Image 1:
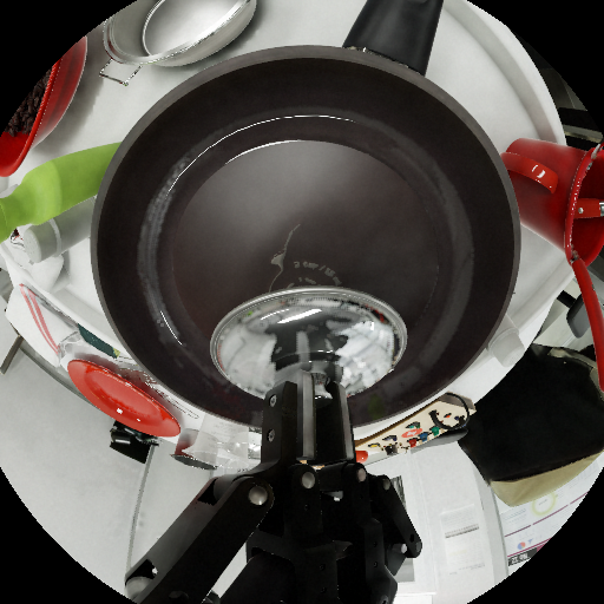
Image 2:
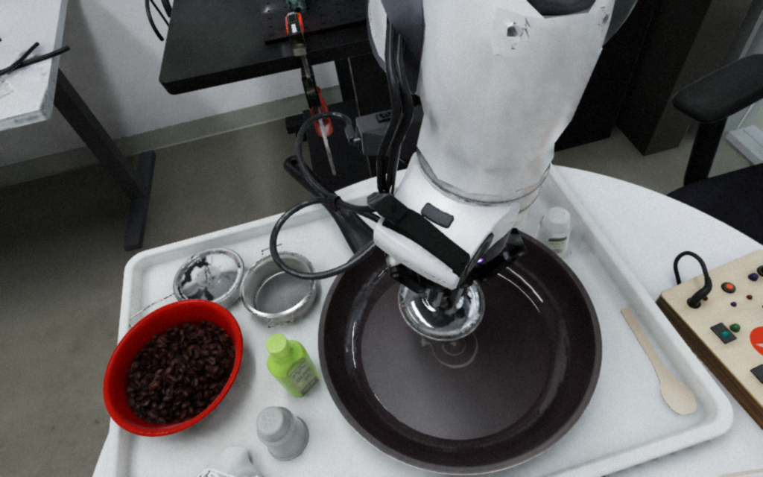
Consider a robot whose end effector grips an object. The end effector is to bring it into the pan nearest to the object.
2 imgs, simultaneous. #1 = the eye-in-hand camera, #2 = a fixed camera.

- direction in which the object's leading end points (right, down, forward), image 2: [-0.01, 0.57, 0.82]
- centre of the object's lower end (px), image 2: [441, 300]
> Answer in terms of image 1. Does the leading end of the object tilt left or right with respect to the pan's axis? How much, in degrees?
left, 2 degrees
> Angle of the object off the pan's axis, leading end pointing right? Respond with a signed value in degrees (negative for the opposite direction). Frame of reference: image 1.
-2
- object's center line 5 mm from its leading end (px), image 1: [310, 368]
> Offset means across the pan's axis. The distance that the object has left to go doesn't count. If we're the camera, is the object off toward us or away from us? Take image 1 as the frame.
toward us
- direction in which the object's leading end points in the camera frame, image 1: [-0.04, -0.69, 0.72]
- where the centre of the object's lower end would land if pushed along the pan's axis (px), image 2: [441, 314]
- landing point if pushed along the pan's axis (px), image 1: [308, 318]
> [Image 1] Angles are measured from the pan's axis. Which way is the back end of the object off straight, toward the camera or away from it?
Away from the camera, by 7°.
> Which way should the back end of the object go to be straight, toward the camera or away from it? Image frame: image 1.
Toward the camera, by 7°.
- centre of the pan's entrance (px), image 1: [307, 337]
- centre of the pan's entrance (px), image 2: [452, 321]
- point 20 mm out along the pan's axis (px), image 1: [308, 361]
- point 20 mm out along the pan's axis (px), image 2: [452, 313]
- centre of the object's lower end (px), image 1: [310, 359]
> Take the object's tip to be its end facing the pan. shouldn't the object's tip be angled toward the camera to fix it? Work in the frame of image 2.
yes
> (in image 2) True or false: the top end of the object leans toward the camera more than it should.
True
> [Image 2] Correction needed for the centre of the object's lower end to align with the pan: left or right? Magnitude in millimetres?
right, 12.6 mm
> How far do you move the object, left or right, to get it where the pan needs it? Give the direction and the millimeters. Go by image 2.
12.6 mm right
